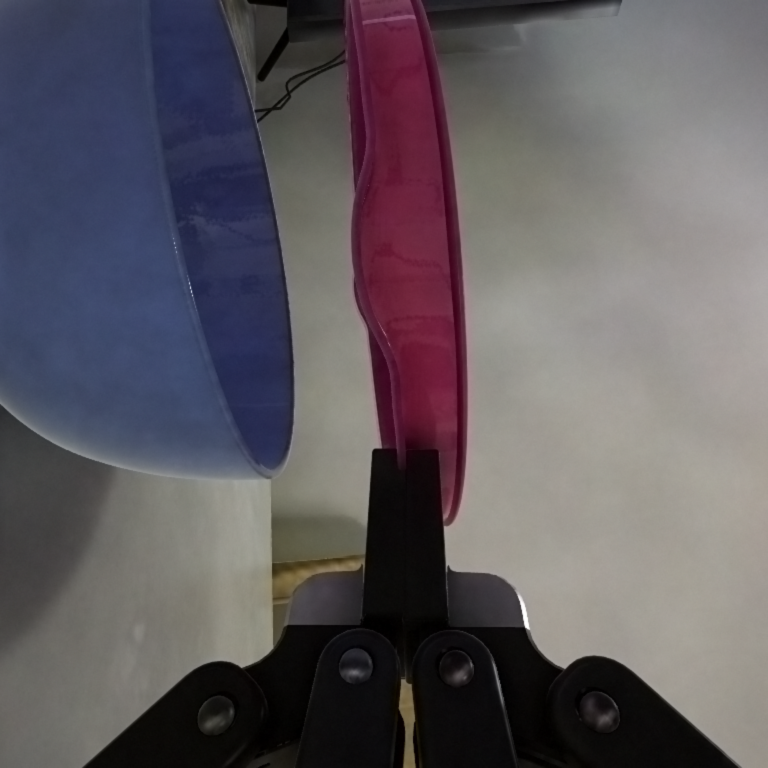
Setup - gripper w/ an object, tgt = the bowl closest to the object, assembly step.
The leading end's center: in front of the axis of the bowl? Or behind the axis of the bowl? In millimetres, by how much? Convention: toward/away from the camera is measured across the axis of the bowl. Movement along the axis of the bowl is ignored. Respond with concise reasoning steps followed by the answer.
Leading end at (351, 284), bowl at (250, 234)
Gap along the axis ≈ 28.8 mm
Pushed straight on, it lands at (265, 295)
Its miss has a component of 4.4 px away from the viewer
Scale that way ≈ 0.52 px/mm
Offset = 4.4 / 0.52 = 8.5 mm
Answer: 8.5 mm behind
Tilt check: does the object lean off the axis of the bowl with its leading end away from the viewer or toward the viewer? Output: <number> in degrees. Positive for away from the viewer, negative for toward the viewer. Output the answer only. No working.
0
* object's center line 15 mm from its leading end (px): (396, 280)
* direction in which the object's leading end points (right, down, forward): [-0.99, 0.10, -0.04]
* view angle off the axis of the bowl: 80 deg
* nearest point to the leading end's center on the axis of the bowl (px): (343, 223)
